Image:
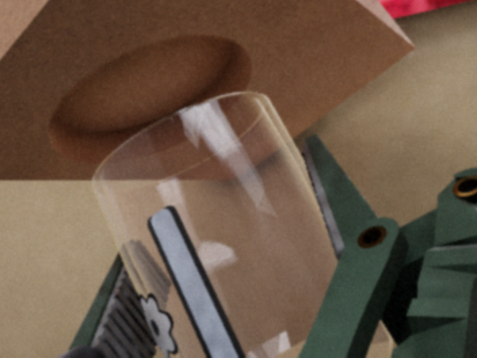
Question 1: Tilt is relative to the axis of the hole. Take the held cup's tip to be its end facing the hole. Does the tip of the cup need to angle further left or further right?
Further right
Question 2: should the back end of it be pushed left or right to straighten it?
left
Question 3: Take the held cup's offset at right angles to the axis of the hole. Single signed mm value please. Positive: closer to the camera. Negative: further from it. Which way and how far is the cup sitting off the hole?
-8.6
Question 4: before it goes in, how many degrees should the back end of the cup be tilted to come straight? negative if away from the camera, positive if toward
+6°
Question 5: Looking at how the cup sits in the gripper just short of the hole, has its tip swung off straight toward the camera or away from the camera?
Its tip has swung 6° toward the camera.
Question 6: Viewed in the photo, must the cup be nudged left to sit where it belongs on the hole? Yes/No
Yes
